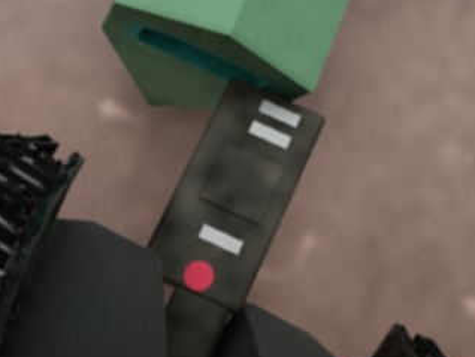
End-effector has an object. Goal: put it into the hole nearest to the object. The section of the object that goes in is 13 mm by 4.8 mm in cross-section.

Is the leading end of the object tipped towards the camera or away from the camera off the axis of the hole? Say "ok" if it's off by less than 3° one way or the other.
Away

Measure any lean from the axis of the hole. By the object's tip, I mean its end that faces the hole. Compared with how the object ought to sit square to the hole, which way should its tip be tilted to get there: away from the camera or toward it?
Toward it

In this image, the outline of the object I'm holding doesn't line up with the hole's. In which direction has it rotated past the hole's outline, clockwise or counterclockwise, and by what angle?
Counterclockwise, 14°.

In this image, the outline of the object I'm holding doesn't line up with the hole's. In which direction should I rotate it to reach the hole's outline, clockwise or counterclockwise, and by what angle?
Clockwise, 14°.

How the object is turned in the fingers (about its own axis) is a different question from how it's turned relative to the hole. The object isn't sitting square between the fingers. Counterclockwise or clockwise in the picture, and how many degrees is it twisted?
Counterclockwise, 15°

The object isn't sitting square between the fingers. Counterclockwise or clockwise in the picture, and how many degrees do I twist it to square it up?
Clockwise, 15°

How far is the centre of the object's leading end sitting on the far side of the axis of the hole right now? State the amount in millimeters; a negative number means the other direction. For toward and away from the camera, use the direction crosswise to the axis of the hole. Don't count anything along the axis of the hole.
1.9

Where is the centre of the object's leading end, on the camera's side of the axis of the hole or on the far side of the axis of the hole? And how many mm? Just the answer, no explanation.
1.9 mm to the far side

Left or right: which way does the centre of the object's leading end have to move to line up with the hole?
Left

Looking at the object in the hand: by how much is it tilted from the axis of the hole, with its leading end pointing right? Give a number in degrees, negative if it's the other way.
4

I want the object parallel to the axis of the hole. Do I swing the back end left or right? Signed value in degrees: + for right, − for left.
4

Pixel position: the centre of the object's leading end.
(278, 100)

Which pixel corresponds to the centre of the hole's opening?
(202, 59)

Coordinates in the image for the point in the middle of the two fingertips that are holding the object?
(185, 313)

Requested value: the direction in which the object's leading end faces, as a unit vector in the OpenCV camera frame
[0.40, -0.83, 0.38]

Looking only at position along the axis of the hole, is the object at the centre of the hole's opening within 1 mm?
Yes

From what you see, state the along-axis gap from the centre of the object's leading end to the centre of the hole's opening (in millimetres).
0.7

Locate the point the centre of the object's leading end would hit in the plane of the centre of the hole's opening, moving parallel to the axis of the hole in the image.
(280, 95)

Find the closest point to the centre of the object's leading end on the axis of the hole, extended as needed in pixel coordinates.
(200, 64)
